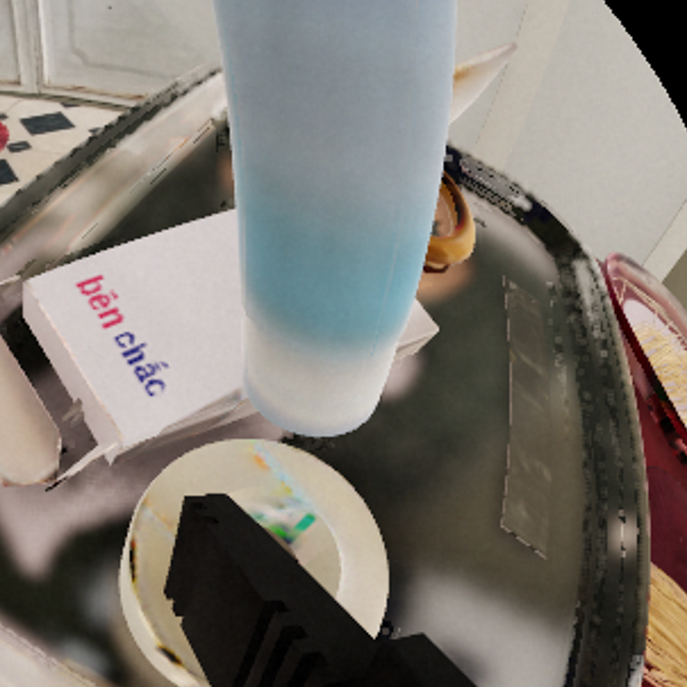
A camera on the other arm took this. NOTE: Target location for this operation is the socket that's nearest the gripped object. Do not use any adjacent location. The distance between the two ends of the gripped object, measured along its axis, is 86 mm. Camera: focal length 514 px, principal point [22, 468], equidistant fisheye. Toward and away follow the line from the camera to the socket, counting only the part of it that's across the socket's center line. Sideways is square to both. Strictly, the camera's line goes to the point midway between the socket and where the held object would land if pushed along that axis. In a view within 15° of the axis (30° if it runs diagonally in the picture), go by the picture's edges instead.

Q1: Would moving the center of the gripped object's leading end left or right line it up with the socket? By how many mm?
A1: 12.4 mm right

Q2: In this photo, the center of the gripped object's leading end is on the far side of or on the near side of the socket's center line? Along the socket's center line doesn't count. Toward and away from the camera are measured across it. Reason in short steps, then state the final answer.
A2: Leading end at [311, 375], socket at [269, 560]
Gap along the axis ≈ 25.2 mm
Pushed straight in, it lands at [261, 459]
Its miss has a component of 71.2 px to the far side
Scale that way ≈ 4.92 px/mm
Offset = 71.2 / 4.92 = 14.5 mm
Answer: Far side

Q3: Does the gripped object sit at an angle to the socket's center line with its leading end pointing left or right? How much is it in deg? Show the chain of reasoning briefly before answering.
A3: Leading end at [311, 375]
30 mm back along its center line: [335, 187]
If it were straight, that would be at [397, 204]
The difference has a component of 59.7 px left
At about 9.57 px/mm, that's 59.7 / 9.57 = 6.2 mm
Its rear end leans asin(6.2 / 30) = 12° that way, so its leading end points right
Answer: 12° right

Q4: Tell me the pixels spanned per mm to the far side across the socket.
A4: 5.4

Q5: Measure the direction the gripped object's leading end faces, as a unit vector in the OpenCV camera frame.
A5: [0.31, 0.51, 0.80]
